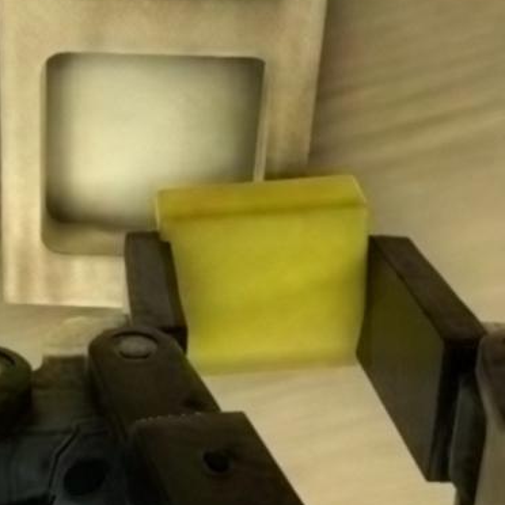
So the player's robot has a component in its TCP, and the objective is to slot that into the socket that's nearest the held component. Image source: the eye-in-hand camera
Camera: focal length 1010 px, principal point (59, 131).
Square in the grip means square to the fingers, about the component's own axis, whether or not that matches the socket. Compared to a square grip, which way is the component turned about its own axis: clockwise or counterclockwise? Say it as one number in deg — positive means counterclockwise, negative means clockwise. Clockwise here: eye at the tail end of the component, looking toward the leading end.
6
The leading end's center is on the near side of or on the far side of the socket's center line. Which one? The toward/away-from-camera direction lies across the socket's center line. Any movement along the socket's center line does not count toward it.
far side
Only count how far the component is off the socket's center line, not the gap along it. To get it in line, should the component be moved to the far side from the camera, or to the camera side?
To the camera side, 16.4 mm.
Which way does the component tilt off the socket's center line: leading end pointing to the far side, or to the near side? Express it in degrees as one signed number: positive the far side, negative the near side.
-4
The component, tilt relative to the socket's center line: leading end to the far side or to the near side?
near side
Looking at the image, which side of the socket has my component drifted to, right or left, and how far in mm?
Right, 15.2 mm
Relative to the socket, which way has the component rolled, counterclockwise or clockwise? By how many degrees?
counterclockwise, 6 degrees
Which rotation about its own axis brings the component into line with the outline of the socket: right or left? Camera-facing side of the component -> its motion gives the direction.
right
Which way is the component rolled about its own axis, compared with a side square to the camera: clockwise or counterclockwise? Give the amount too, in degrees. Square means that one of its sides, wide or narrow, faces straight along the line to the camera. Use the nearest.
clockwise, 11 degrees
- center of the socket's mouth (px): (152, 160)
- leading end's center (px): (255, 259)
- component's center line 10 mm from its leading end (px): (264, 295)
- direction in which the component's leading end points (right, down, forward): [0.02, -0.46, 0.89]
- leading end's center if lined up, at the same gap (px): (153, 185)
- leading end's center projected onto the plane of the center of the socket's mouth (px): (249, 231)
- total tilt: 5 degrees
